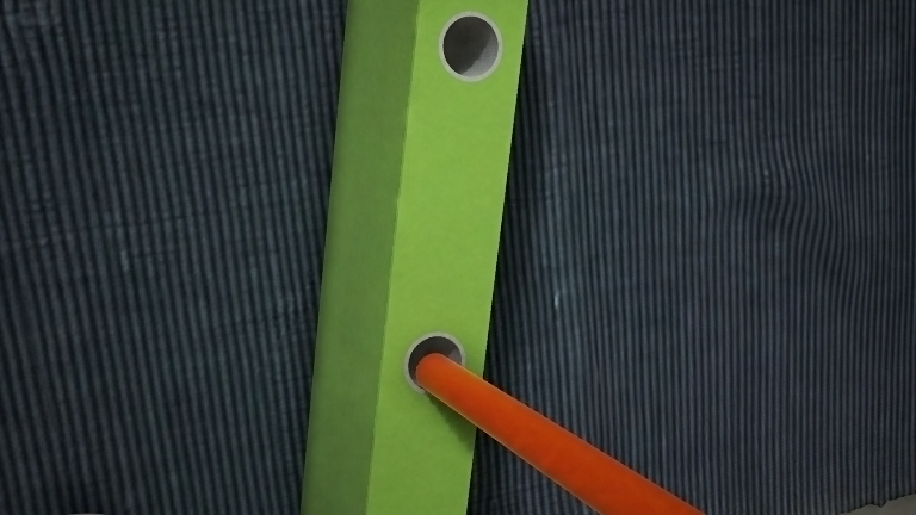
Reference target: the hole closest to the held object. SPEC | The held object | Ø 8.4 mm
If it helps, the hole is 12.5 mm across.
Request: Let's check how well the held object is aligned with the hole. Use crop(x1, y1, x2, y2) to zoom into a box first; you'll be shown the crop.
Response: crop(380, 310, 510, 440)
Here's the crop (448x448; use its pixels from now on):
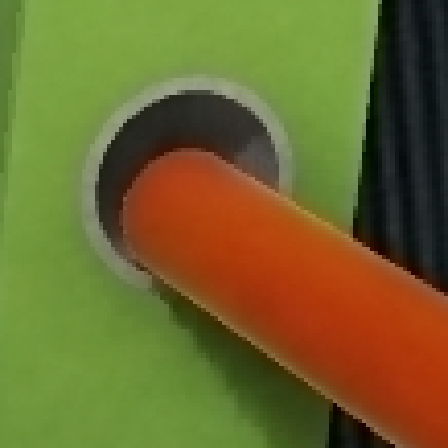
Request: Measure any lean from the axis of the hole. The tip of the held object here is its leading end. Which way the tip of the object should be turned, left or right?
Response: It should be turned to the right.
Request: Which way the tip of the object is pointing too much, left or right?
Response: It points too much to the left.
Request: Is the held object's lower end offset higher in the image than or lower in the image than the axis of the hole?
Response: Lower
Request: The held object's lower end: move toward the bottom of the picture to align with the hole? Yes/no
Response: No
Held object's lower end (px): (180, 211)
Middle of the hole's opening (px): (188, 185)
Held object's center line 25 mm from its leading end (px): (356, 327)
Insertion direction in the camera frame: [-0.36, -0.18, 0.92]
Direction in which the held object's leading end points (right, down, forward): [-0.43, -0.16, 0.89]
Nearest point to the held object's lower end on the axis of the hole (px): (194, 190)
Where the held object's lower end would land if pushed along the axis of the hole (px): (174, 206)
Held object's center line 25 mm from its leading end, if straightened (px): (326, 337)
